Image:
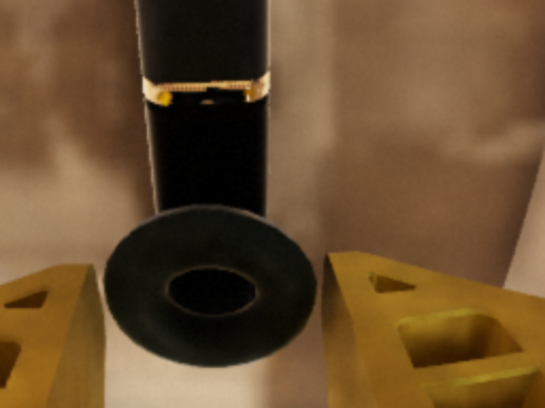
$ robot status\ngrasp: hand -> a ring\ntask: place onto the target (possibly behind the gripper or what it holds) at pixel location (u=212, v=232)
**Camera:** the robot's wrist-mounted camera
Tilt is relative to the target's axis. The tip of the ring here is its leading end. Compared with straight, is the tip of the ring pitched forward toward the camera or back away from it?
The tip is pitched back away from the camera.
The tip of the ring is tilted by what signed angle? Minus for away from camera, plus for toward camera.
-2°
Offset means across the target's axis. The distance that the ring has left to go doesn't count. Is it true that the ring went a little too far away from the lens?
Yes
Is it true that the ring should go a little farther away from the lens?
No
